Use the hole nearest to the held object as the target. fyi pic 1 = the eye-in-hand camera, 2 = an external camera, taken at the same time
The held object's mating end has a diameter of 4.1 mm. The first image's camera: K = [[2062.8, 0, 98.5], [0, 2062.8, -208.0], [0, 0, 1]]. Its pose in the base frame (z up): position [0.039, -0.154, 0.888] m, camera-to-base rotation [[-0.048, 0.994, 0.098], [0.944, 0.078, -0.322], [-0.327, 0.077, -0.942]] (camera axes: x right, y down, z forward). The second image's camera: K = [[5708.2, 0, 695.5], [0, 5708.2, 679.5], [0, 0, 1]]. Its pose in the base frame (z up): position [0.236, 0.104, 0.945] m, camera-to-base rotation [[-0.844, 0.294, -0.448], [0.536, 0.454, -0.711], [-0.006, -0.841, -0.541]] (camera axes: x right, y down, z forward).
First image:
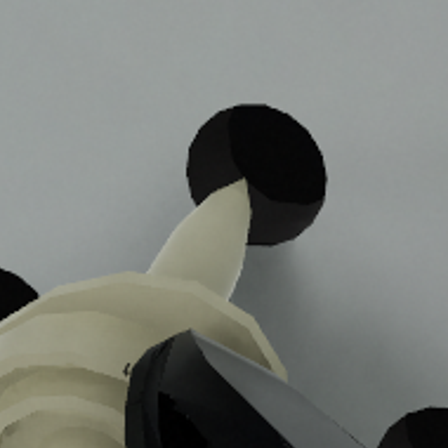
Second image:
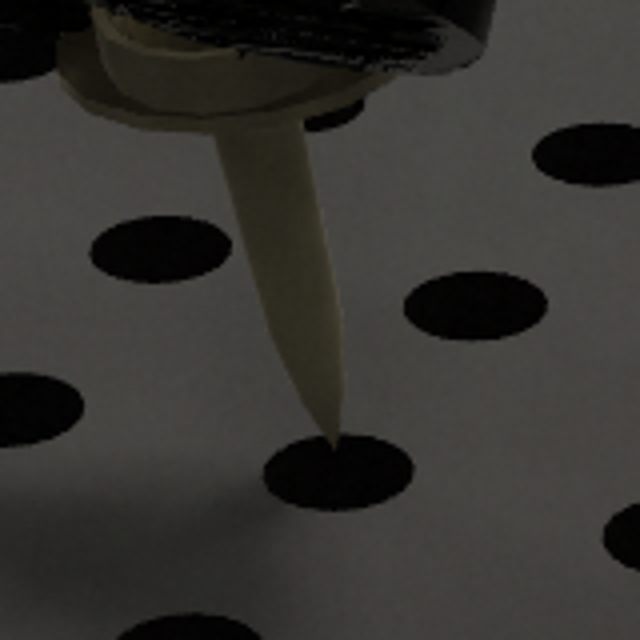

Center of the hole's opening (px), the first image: [255, 175]
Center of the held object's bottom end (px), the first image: [245, 178]
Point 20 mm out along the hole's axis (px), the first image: [172, 257]
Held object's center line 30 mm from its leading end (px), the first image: [122, 411]
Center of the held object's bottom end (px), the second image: [336, 451]
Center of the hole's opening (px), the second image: [338, 472]
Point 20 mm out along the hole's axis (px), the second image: [326, 208]
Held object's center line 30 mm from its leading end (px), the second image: [246, 85]
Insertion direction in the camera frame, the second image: [0.01, 0.84, 0.54]
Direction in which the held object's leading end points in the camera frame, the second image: [0.15, 0.75, 0.64]
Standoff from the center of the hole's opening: 1.4 mm
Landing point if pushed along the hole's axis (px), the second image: [337, 469]
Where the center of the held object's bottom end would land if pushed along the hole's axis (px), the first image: [250, 173]
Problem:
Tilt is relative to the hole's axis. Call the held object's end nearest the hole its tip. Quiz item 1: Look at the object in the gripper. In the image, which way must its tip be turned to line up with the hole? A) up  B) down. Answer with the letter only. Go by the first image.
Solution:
B
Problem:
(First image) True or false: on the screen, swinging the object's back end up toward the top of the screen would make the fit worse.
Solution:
False
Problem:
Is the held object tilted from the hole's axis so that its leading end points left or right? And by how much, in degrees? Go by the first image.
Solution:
Left, 1°
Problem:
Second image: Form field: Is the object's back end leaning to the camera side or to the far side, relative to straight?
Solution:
The back end leans 7° to the camera side.
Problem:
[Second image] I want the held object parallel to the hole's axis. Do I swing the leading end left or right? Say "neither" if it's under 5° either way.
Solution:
Left
